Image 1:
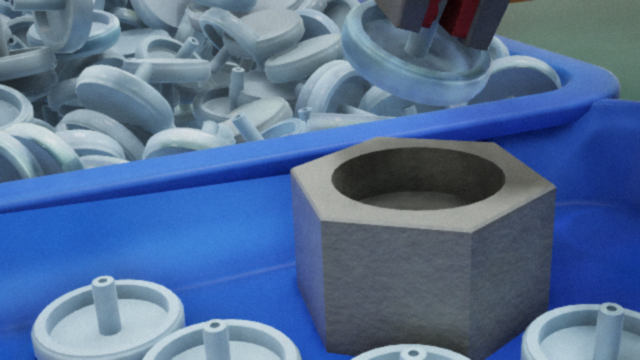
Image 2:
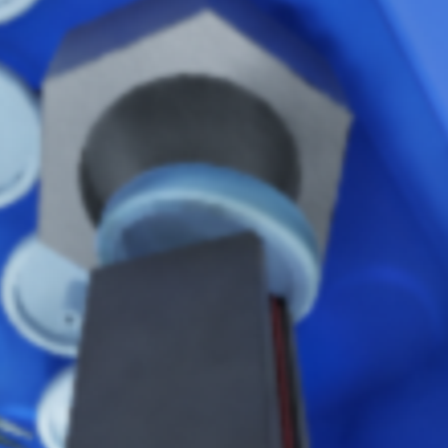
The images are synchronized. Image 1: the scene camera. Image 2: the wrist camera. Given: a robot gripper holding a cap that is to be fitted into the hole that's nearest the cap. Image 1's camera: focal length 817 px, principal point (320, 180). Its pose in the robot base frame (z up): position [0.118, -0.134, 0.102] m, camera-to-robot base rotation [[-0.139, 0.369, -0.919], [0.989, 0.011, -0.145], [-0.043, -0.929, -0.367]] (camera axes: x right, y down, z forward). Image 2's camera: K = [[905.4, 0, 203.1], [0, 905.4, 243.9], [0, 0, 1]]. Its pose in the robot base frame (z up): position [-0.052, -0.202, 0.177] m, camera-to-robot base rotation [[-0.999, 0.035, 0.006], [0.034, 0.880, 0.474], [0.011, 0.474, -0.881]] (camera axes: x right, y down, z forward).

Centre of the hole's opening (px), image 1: (417, 175)
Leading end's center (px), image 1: (410, 63)
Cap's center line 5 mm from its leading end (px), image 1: (418, 43)
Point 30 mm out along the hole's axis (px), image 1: (417, 39)
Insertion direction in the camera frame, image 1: [0.04, 0.93, 0.37]
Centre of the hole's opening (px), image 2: (190, 181)
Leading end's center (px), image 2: (213, 240)
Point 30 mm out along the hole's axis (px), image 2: (189, 270)
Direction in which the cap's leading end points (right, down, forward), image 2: [0.22, -0.74, 0.64]
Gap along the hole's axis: 24.1 mm
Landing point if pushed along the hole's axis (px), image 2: (210, 173)
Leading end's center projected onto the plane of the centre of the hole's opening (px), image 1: (411, 170)
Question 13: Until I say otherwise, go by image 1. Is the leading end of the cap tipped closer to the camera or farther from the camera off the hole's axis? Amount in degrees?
Farther, 16°
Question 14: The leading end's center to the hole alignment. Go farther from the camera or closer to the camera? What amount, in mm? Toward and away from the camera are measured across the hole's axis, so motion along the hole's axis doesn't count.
Closer, 3.5 mm
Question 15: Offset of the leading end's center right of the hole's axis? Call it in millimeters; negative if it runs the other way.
-1.3
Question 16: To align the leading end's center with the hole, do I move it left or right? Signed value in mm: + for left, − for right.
-1.3
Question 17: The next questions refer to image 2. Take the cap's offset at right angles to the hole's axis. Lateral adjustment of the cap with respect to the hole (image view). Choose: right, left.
Left
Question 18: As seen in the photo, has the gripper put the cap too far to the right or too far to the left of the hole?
It has put it too far to the right.
